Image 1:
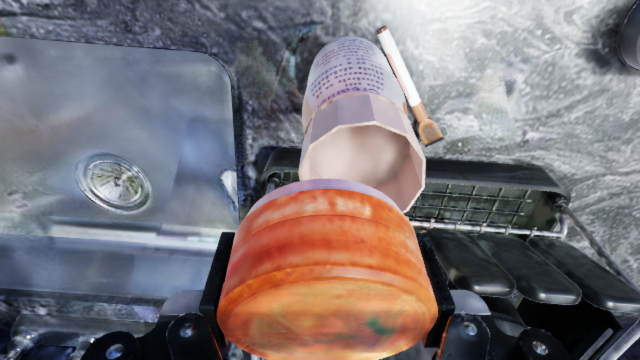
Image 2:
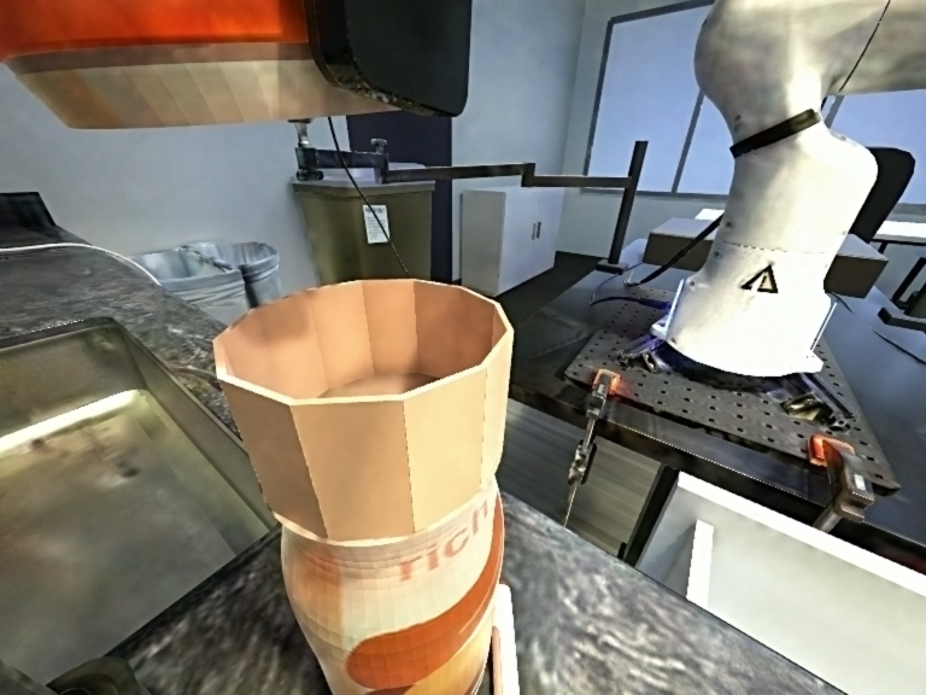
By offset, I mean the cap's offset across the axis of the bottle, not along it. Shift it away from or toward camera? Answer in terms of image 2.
Toward
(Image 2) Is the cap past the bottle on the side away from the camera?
Yes
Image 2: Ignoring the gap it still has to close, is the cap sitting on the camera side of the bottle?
No
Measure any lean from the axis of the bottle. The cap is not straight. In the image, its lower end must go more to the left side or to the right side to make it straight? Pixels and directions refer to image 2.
left
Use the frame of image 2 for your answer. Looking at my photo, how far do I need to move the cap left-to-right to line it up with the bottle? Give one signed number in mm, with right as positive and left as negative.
+11 mm
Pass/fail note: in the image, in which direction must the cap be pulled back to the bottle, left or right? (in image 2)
Right
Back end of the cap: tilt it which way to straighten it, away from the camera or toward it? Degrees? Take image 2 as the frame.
Away from the camera, 8°
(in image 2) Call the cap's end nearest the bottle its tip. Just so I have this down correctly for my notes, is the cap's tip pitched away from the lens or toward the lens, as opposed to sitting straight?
Away
